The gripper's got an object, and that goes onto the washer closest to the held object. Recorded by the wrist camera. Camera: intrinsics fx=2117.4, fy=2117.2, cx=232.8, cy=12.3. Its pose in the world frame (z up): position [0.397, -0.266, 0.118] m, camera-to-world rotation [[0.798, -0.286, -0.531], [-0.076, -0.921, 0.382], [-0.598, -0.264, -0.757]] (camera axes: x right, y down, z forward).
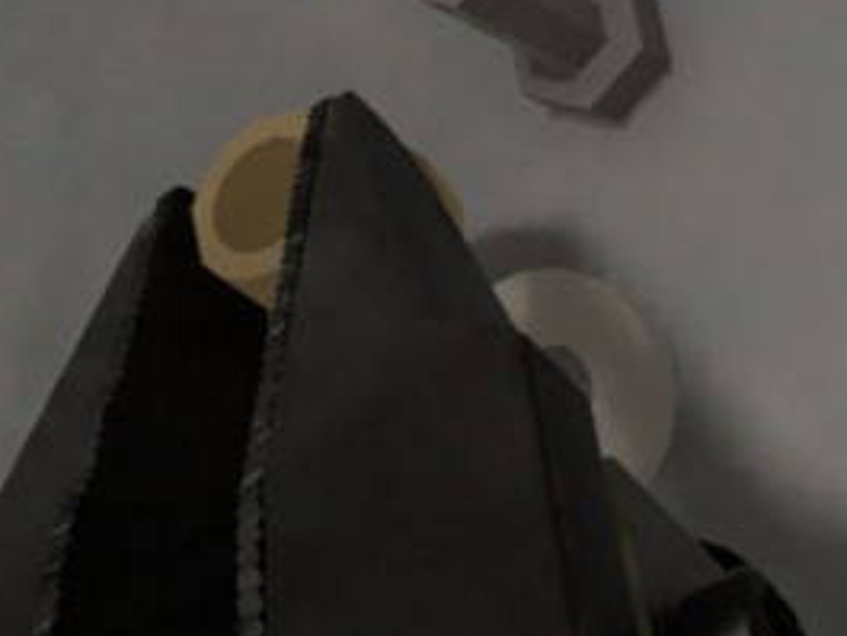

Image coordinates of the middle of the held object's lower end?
(360, 264)
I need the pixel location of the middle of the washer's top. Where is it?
(541, 397)
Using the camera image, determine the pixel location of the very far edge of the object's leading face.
(273, 245)
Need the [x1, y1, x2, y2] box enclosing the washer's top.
[431, 267, 658, 530]
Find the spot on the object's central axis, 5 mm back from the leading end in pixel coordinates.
(307, 226)
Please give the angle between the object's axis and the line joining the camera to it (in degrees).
45
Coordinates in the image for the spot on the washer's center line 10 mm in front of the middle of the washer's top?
(457, 375)
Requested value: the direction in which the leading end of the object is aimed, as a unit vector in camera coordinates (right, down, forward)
[0.61, 0.49, 0.62]
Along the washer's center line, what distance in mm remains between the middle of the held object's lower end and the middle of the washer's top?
17 mm
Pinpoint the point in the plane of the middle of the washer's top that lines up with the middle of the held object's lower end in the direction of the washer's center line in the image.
(514, 313)
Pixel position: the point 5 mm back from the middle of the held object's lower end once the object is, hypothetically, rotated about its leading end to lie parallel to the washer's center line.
(309, 248)
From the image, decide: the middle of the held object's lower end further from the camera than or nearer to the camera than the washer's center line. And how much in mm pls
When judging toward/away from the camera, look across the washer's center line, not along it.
3 mm further
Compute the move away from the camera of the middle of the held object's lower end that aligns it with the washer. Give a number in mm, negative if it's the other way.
-3
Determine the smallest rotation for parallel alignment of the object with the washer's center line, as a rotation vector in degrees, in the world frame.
[15, 1, 0]
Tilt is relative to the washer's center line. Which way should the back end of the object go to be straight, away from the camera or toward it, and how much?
Toward the camera, 8 degrees.
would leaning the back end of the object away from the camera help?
no
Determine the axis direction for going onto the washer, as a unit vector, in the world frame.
[0.00, 0.00, -1.00]
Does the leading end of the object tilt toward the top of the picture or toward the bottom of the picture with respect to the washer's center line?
down
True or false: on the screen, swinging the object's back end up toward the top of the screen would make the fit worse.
True
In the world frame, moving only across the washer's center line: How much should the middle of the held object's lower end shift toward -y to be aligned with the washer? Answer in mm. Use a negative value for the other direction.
+6
